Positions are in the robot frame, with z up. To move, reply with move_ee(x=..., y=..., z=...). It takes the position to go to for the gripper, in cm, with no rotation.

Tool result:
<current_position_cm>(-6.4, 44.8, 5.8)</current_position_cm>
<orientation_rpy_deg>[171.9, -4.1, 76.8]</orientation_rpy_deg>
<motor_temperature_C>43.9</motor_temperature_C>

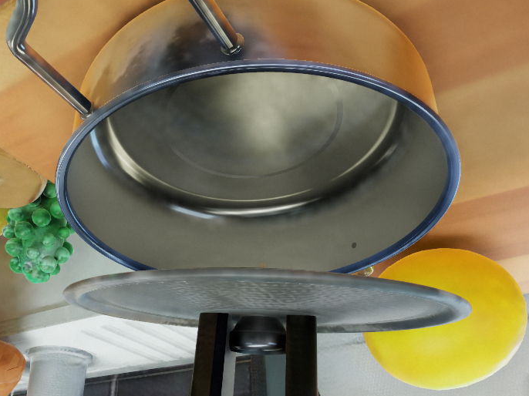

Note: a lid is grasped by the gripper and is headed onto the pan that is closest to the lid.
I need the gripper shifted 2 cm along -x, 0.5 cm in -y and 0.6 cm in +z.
move_ee(x=-8.4, y=44.3, z=6.4)
